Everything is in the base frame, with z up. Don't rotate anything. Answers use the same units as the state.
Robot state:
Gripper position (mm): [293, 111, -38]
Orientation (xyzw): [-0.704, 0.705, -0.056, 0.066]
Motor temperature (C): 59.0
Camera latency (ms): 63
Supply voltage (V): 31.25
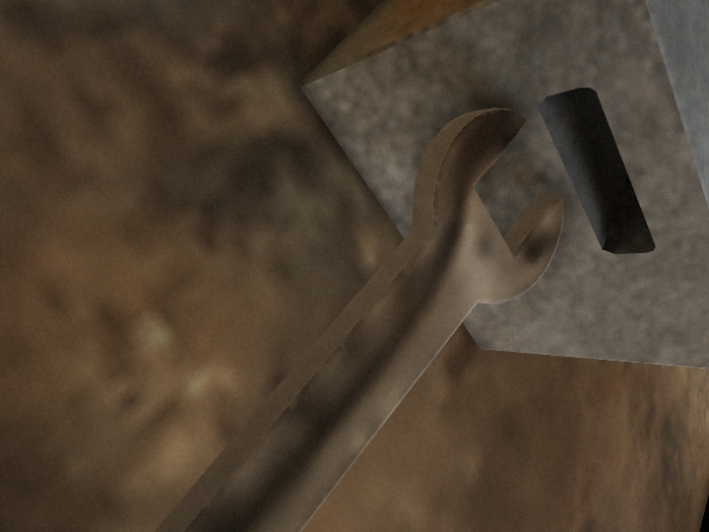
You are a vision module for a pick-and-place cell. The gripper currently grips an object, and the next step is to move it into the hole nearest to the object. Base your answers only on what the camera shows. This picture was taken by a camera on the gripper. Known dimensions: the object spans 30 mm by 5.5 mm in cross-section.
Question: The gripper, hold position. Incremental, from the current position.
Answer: [0, 0, 0]
